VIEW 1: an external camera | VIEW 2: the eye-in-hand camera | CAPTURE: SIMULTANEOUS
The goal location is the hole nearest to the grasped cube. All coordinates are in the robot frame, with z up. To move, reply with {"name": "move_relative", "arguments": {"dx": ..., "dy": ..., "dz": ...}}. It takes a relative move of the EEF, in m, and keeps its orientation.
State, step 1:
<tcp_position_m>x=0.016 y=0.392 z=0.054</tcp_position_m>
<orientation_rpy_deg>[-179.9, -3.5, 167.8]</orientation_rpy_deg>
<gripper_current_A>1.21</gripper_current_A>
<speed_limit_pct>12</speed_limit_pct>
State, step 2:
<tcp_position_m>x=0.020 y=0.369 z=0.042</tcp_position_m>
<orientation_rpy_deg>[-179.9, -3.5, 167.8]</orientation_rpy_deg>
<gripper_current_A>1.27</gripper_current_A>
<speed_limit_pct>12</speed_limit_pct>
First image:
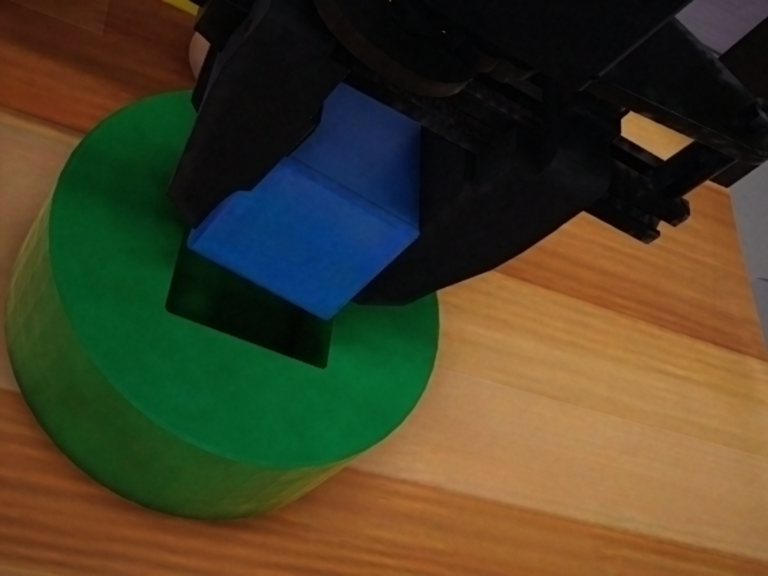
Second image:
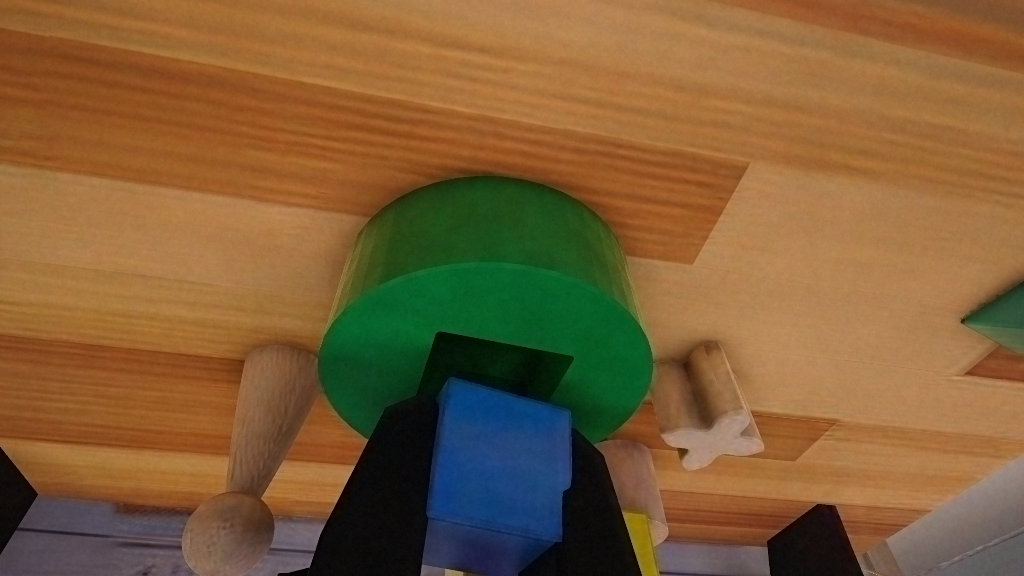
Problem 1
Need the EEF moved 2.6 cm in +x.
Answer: {"name": "move_relative", "arguments": {"dx": 0.026, "dy": 0.000, "dz": 0.000}}
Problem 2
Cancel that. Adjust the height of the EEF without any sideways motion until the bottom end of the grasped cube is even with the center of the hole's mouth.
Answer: {"name": "move_relative", "arguments": {"dx": 0.000, "dy": 0.000, "dz": -0.006}}
